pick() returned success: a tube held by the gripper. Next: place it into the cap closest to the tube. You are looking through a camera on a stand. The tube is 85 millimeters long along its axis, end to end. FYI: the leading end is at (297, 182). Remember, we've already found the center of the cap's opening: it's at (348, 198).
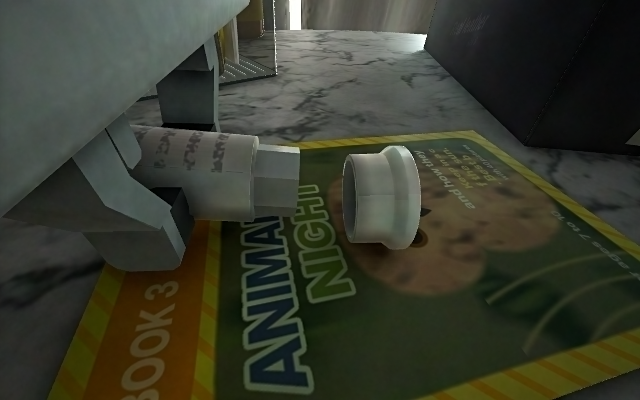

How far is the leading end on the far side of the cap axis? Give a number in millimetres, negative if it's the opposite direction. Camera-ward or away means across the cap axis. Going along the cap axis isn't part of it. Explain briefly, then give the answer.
Leading end at (297, 182), cap at (348, 198)
Gap along the axis ≈ 16.8 mm
Pushed straight in, it lands at (345, 181)
Its miss has a component of 2.4 px away from the camera
Scale that way ≈ 0.48 px/mm
Offset = 2.4 / 0.48 = 5.0 mm
Answer: 5.0
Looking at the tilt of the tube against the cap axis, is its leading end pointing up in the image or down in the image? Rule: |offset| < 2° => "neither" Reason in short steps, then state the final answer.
Leading end at (297, 182)
50 mm back along its center line: (139, 171)
If it were straight, that would be at (146, 185)
The difference has a component of 12.9 px up in the image
At about 3.09 px/mm, that's 12.9 / 3.09 = 4.2 mm
Its tail end leans asin(4.2 / 50) = 5° that way, so its leading end points down in the image
Answer: Down
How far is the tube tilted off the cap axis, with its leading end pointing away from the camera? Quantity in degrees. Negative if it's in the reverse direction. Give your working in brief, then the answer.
If it were straight, the tube would be seen about 92° from end-on
It's seen about 87° from end-on
Its tail end leans 92 - 87 = 5° towards the camera, so its leading end points away from the camera
Answer: 5
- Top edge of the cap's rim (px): (347, 160)
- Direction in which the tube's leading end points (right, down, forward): [0.99, 0.06, 0.15]
